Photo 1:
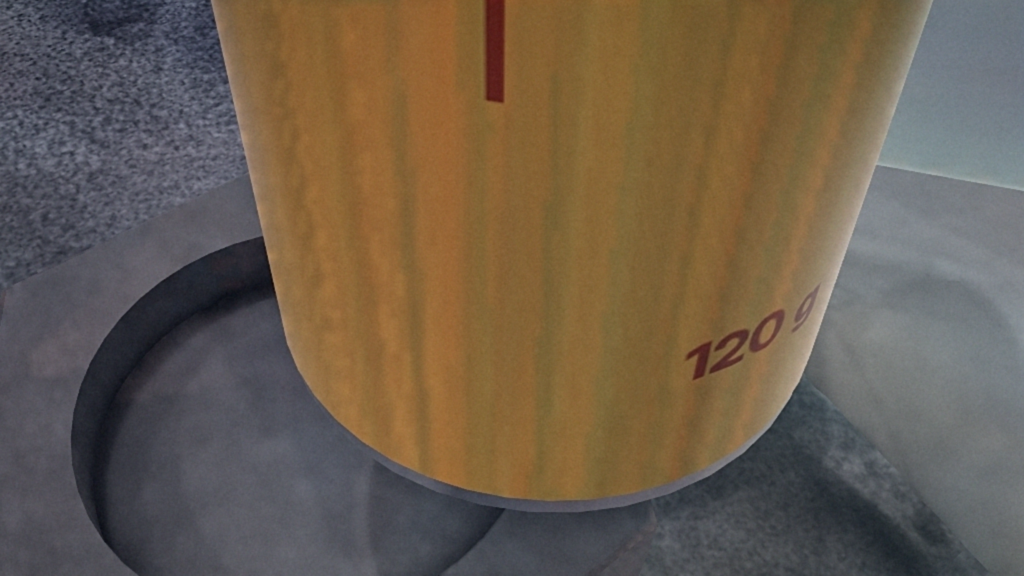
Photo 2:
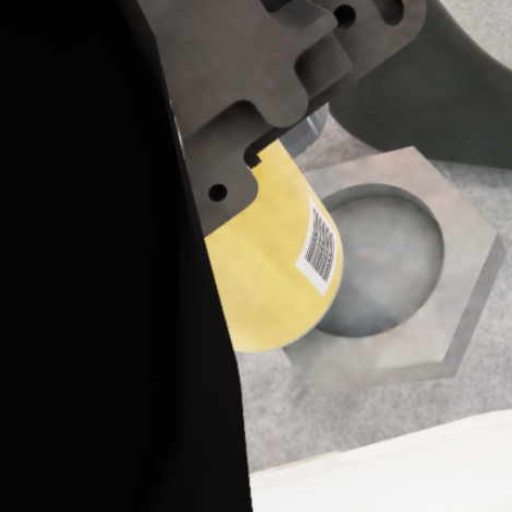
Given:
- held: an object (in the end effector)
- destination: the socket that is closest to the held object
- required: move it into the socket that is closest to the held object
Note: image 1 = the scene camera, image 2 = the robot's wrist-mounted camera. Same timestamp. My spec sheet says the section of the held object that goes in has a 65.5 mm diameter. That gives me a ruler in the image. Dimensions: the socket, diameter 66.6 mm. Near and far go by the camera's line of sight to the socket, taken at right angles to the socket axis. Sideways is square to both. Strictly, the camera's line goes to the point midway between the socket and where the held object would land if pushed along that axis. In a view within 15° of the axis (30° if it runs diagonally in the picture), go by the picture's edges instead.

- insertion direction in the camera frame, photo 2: [0.44, 0.46, 0.77]
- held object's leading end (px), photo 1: x=546, y=287
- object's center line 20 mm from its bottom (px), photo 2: x=239, y=248
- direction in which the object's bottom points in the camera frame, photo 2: [0.37, 0.42, 0.83]
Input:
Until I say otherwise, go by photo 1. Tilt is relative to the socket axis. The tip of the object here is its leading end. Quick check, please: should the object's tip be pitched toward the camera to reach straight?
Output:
No
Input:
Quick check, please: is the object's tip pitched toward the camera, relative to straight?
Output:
Yes
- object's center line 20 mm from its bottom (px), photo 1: x=553, y=165
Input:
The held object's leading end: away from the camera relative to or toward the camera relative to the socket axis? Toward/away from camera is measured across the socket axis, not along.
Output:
toward
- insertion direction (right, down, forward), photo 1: [-0.06, 0.62, 0.78]
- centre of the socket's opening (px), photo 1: x=309, y=398
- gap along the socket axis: 28.6 mm
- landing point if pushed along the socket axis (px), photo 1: x=530, y=408
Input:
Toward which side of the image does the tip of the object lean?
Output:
Right
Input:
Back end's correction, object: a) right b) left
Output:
a
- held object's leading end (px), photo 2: x=259, y=267
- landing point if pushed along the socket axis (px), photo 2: x=288, y=294
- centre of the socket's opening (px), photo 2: x=359, y=256
